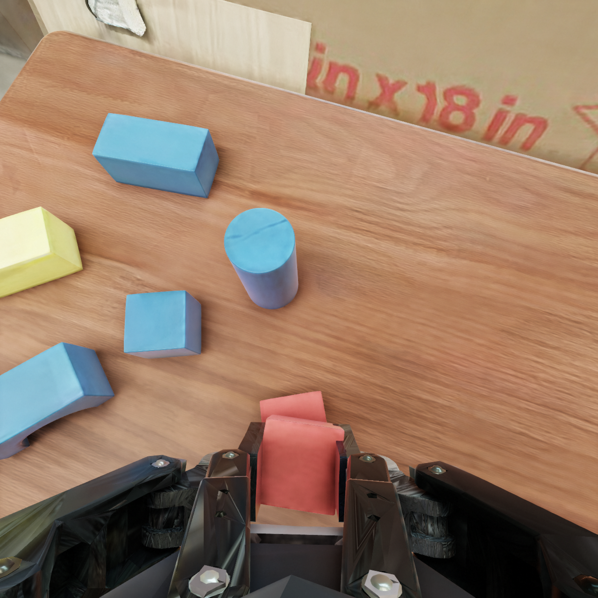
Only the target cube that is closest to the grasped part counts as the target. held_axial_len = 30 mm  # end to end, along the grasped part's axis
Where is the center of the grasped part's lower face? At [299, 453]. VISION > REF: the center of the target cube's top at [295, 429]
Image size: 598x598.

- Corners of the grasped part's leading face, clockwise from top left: [272, 413], [337, 424], [328, 494], [261, 483]
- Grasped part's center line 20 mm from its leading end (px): [299, 461]
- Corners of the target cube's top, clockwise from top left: [258, 400], [321, 390], [333, 460], [267, 471]
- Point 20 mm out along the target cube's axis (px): [293, 433]
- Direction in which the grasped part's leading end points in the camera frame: [0.01, 0.24, 0.97]
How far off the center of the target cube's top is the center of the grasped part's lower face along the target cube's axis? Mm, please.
Hard to tell when looking along the axis: probably 0 to 9 mm. A look from the side would help.
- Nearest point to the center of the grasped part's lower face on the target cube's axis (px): [295, 429]
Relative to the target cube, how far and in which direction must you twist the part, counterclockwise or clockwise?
Twist it 18° counterclockwise.
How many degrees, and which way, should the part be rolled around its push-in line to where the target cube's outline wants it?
18° counterclockwise.
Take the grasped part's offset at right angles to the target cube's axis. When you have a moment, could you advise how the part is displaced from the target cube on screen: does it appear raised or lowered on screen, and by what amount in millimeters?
Lowered, 9.6 mm
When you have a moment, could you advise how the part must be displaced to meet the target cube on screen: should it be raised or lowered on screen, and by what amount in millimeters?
Raised, 9.6 mm
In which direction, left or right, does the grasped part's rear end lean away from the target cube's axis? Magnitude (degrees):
1° right
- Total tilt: 2°
